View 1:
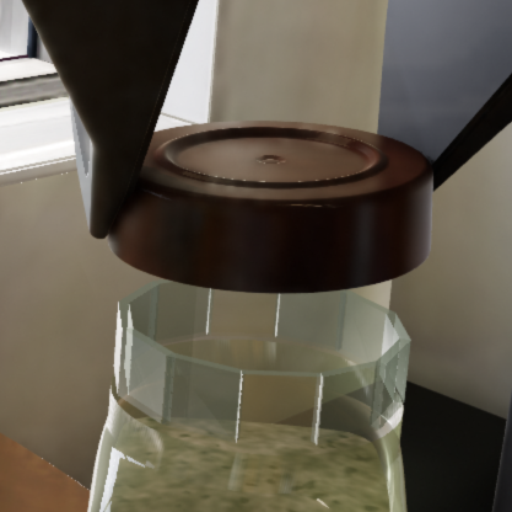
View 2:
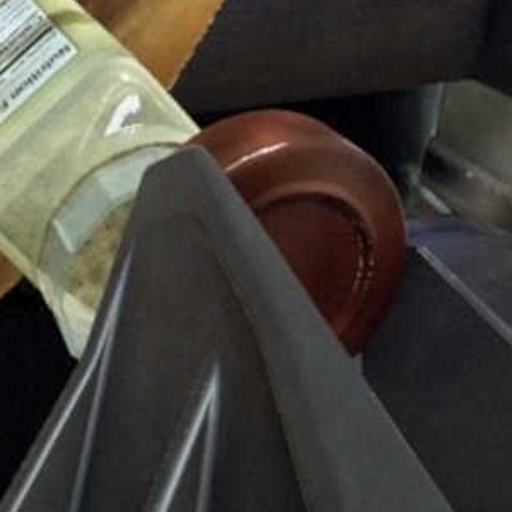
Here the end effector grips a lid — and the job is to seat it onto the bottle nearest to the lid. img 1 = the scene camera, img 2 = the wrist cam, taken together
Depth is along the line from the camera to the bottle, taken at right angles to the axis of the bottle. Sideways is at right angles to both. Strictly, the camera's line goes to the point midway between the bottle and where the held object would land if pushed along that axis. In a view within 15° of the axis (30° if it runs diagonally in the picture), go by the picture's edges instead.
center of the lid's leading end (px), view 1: (268, 241)
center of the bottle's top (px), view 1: (263, 320)
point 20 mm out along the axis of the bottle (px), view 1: (275, 174)
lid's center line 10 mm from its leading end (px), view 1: (269, 171)
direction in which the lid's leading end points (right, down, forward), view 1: [-0.01, 0.98, 0.21]
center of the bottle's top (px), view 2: (169, 277)
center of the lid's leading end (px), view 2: (248, 241)
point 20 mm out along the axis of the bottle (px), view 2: (224, 359)
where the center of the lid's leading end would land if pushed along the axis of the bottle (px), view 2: (229, 219)
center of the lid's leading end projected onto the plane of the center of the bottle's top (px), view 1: (264, 286)

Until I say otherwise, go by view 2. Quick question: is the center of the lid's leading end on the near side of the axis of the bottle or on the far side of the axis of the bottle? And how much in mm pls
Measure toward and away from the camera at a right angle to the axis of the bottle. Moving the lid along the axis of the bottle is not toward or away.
1.0 mm to the near side

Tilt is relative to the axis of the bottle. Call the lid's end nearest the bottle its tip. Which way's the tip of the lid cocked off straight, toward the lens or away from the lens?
Away

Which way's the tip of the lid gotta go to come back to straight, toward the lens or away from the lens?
Toward

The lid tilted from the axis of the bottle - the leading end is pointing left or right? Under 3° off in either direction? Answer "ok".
ok

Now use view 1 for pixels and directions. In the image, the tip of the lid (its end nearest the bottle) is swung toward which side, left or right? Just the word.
right
